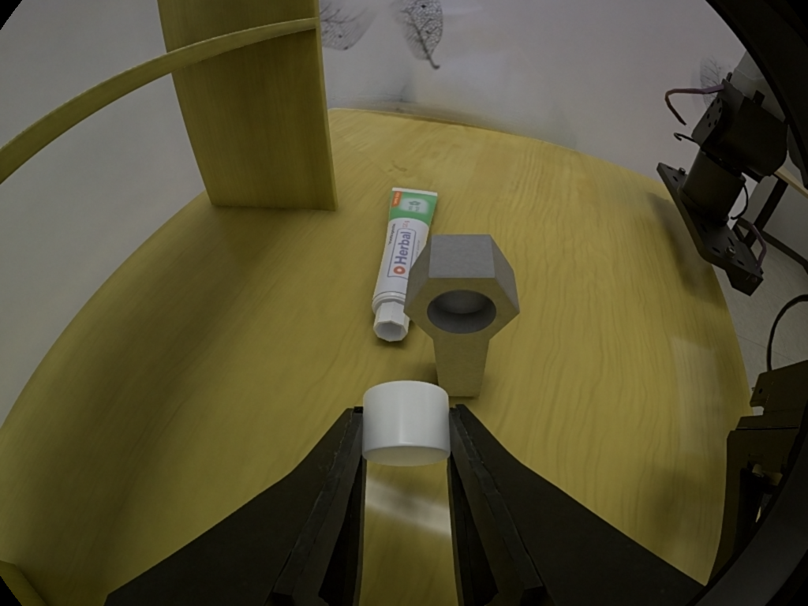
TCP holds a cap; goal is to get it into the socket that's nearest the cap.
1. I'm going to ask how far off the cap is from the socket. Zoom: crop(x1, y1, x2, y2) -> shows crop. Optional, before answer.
crop(270, 170, 570, 470)
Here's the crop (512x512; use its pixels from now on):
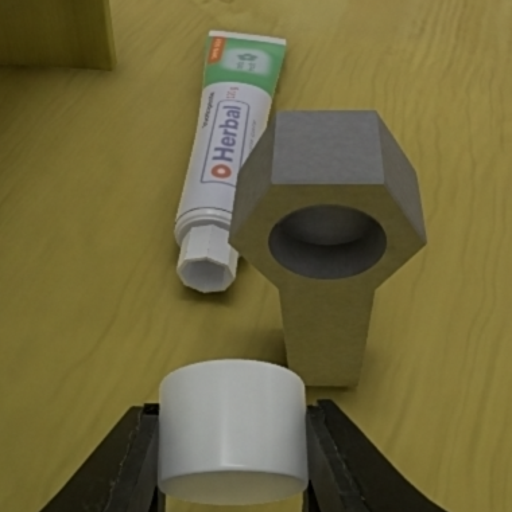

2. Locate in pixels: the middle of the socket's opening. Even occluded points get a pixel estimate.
(327, 245)

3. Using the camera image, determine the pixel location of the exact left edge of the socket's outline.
(268, 241)

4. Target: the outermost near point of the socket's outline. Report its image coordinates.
(332, 204)

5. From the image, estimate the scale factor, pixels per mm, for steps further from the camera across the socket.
2.8

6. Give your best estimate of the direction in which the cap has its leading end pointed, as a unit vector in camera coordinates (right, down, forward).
[0.00, -0.76, 0.65]

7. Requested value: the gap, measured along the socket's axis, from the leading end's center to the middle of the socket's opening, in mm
39.9 mm

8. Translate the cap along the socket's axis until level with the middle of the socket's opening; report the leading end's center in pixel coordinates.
(251, 219)

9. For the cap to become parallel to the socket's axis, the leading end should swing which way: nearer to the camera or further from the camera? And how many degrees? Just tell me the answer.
0°

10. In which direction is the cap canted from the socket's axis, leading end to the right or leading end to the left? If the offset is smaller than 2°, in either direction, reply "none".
Left

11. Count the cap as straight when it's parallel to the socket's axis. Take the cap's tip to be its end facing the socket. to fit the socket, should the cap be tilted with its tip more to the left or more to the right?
right

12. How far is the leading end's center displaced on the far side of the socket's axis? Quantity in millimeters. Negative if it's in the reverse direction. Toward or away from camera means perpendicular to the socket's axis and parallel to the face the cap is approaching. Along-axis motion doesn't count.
-7.3

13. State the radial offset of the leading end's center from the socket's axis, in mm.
18.4 mm
